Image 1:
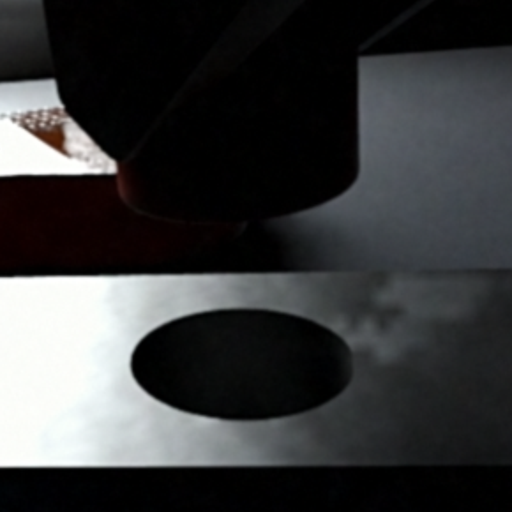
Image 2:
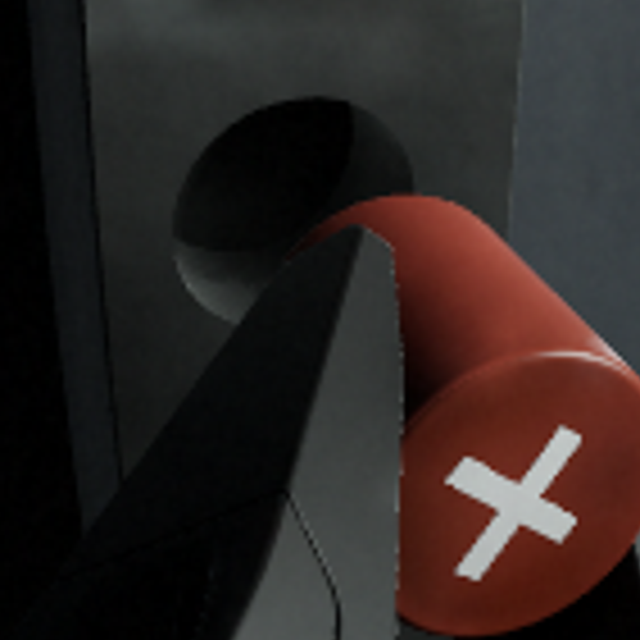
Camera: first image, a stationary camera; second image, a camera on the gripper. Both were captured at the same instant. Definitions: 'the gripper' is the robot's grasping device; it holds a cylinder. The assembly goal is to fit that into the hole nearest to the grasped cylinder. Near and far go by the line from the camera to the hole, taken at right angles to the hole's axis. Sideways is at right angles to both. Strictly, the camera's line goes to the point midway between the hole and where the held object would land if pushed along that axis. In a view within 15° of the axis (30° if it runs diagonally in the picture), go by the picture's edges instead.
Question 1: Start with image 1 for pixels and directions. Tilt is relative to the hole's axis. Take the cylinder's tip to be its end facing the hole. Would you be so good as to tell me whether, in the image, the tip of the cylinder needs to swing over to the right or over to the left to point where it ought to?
It needs to swing 4° over to the left.
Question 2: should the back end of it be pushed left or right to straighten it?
right
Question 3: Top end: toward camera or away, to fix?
away
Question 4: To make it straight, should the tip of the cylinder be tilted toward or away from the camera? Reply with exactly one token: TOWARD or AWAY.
TOWARD
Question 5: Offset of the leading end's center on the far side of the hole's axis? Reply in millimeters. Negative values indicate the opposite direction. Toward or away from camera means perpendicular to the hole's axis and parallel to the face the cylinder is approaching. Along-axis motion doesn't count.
0.6
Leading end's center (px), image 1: (237, 183)
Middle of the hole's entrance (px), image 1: (240, 356)
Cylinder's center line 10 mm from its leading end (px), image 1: (231, 102)
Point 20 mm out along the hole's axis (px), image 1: (239, 215)
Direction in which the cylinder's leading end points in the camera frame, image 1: [0.12, 0.92, 0.38]
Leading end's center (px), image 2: (384, 324)
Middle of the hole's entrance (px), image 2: (296, 218)
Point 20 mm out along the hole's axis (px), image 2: (363, 308)
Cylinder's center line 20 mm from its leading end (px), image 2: (467, 428)
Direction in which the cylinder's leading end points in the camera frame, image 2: [-0.42, -0.32, 0.85]
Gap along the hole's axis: 23.9 mm
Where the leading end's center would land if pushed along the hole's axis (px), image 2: (301, 215)
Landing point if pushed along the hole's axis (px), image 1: (238, 354)
